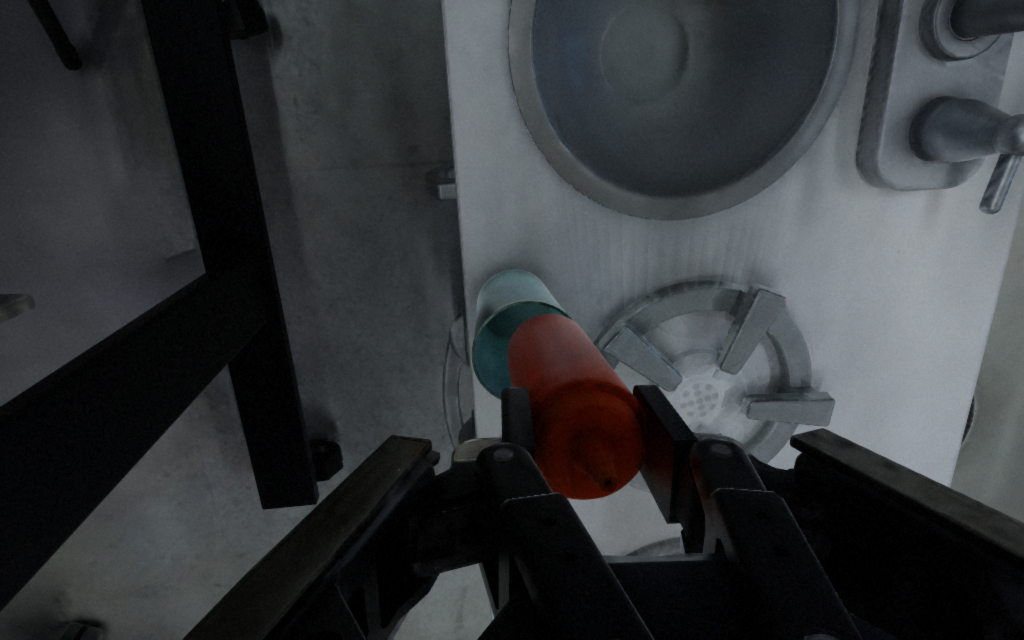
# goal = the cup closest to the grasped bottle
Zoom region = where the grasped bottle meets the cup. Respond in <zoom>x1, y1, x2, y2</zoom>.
<zoom>240, 180, 700, 640</zoom>
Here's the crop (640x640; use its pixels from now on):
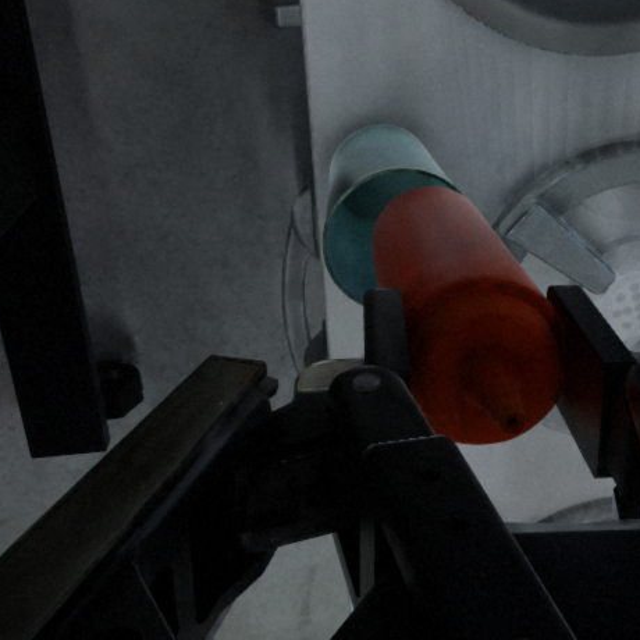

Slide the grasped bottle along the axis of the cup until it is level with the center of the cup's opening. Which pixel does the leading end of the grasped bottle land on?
(426, 234)

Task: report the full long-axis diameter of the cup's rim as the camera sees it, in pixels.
149

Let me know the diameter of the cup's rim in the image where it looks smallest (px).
135

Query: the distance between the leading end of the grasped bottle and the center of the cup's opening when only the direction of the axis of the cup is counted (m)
0.0056

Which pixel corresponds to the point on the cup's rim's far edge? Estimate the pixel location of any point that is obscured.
(421, 306)

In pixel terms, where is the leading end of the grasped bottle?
(429, 241)

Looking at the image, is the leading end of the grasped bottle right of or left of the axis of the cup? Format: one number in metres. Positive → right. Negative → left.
0.0082

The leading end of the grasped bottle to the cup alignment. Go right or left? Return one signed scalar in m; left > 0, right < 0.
0.0082

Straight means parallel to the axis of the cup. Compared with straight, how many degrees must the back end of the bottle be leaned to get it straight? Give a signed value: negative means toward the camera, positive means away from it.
+7°

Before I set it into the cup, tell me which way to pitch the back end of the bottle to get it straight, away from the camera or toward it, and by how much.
Away from the camera by 7°

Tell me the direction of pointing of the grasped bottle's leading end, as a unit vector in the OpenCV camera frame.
[-0.06, -0.23, 0.97]

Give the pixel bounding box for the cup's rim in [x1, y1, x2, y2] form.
[326, 172, 474, 309]

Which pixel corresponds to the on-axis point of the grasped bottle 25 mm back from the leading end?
(440, 268)

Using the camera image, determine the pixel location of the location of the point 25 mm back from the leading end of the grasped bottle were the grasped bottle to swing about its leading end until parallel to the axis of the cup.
(442, 278)
